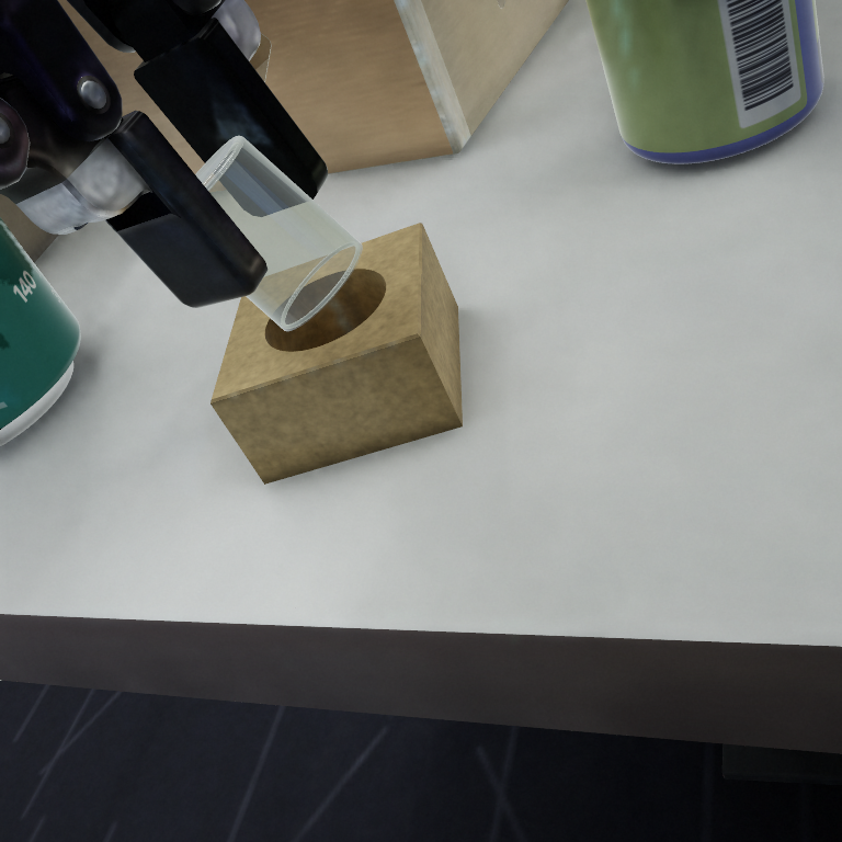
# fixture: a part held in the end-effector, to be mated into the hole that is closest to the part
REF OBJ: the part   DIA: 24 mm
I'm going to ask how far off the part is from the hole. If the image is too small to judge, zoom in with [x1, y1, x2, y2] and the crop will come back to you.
[180, 30, 520, 370]
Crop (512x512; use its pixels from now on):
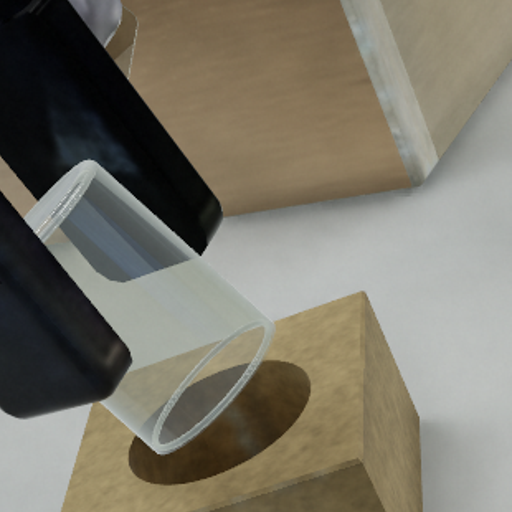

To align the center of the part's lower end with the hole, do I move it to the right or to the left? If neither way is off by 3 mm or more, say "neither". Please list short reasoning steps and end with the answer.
Lower end at (213, 386), hole at (218, 420)
Gap along the axis ≈ 5.0 mm
Pushed straight in, it lands at (229, 415)
Its miss has a component of 11.4 px to the right
Scale that way ≈ 7.17 px/mm
Offset = 11.4 / 7.17 = 1.6 mm
=> neither

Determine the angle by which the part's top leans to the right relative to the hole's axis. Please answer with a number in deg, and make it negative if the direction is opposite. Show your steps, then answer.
Lower end at (213, 386)
30 mm back along its center line: (43, 234)
If it were straight, that would be at (111, 193)
The difference has a component of 80.0 px to the left
At about 7.89 px/mm, that's 80.0 / 7.89 = 10.1 mm
Its top leans asin(10.1 / 30) = 20° that way, so its lower end points to the right
=> -20

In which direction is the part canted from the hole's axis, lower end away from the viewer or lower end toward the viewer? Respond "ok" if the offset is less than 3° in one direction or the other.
Toward

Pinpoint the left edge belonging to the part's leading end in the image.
(154, 450)

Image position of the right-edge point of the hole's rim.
(307, 373)

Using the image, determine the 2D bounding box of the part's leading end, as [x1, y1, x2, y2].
[154, 320, 275, 454]

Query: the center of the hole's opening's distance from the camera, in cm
20.3 cm

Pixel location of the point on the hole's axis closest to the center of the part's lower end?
(203, 391)

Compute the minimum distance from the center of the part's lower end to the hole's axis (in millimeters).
1.6
